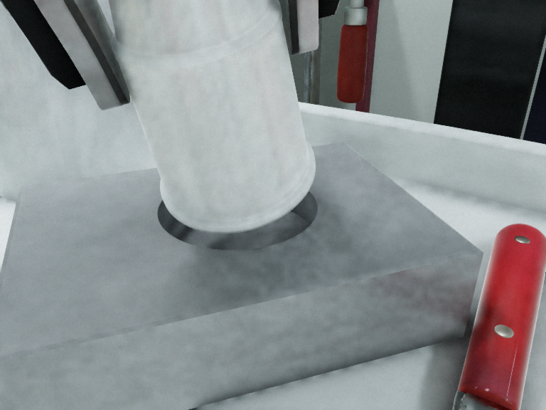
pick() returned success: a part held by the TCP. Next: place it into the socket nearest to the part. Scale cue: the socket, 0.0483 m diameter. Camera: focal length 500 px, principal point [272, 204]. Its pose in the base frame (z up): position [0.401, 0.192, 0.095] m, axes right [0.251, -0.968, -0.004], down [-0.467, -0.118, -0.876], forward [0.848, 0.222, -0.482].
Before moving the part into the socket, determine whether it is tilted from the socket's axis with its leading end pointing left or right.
Right
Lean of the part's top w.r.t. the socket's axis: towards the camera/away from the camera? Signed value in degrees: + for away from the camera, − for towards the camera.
-17
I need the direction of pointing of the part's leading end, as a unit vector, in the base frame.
[0.33, -0.07, -0.94]
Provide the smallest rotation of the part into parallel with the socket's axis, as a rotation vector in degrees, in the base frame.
[4, 19, 0]
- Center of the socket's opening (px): [238, 205]
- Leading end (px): [238, 174]
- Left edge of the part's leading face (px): [162, 187]
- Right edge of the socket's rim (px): [316, 202]
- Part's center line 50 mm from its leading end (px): [192, 11]
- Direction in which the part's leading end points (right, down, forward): [0.15, 0.68, 0.72]
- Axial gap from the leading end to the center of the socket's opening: 10.7 mm
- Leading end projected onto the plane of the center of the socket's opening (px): [239, 206]
